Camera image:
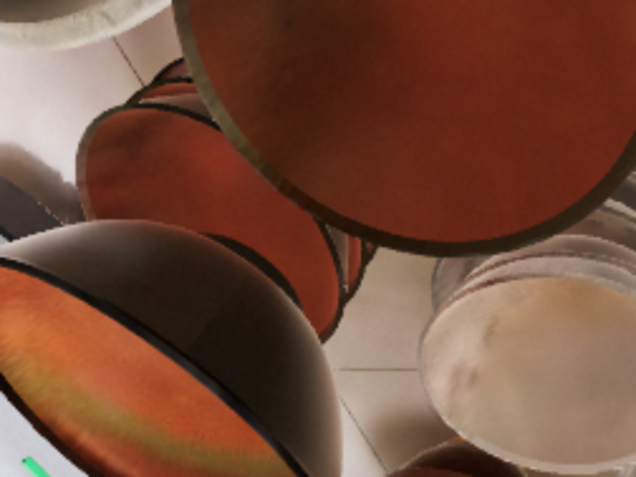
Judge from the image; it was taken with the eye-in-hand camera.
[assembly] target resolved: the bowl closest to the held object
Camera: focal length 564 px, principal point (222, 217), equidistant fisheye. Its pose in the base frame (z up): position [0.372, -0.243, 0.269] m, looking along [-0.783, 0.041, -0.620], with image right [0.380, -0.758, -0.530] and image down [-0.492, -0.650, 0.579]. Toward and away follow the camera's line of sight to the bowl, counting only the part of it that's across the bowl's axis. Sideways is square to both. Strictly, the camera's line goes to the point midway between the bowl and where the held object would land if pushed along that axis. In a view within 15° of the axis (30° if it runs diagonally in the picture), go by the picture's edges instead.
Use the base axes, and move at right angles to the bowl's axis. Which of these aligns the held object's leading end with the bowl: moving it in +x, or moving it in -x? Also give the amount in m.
-x, 0.0275 m

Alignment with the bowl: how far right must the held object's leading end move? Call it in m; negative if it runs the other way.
-0.0212

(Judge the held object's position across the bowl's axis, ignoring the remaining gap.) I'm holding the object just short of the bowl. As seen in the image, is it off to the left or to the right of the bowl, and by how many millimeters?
To the right, 21.2 mm

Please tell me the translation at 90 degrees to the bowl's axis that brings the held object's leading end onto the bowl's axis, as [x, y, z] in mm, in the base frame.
[-27.5, 20.9, 0.0]

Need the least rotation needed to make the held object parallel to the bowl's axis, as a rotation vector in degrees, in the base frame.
[0, -1, 0]

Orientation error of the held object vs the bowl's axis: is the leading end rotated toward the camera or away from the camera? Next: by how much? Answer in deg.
Away, 1°

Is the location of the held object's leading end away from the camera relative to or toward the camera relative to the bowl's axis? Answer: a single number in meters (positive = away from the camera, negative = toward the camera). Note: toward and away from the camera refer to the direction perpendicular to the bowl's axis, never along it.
-0.0273

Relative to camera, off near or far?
Near

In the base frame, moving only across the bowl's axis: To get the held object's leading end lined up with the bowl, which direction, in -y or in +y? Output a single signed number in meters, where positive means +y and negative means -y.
+0.0209

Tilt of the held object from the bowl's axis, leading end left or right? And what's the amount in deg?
0°
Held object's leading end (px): (234, 295)
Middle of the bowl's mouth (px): (195, 247)
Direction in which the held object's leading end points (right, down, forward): [0.52, -0.57, 0.64]
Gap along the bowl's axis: 0.0228 m
